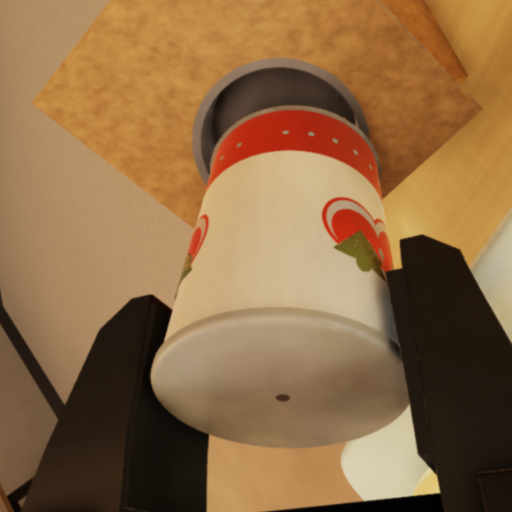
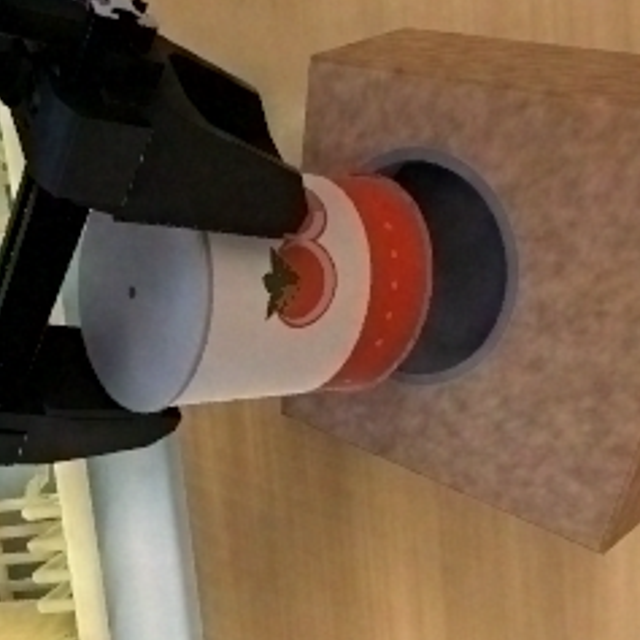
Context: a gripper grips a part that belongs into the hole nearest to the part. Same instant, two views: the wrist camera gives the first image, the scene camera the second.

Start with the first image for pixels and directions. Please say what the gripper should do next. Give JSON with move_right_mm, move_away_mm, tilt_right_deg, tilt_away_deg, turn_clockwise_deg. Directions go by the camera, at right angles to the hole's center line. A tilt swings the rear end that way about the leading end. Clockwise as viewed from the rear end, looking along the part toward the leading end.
{"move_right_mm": -5.0, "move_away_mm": -3.3, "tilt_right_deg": -1, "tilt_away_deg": -17, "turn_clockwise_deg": 0}
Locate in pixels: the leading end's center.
(295, 177)
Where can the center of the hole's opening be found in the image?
(280, 147)
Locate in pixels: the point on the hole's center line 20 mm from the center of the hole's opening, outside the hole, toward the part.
(276, 173)
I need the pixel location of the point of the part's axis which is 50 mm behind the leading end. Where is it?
(285, 347)
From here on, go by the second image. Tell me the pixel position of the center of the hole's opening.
(410, 273)
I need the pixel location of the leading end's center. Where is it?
(351, 286)
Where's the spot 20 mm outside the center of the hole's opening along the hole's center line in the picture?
(355, 300)
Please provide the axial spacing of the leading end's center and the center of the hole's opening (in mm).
14 mm
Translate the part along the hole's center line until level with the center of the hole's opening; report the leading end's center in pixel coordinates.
(388, 268)
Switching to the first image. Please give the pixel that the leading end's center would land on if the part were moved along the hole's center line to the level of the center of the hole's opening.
(296, 159)
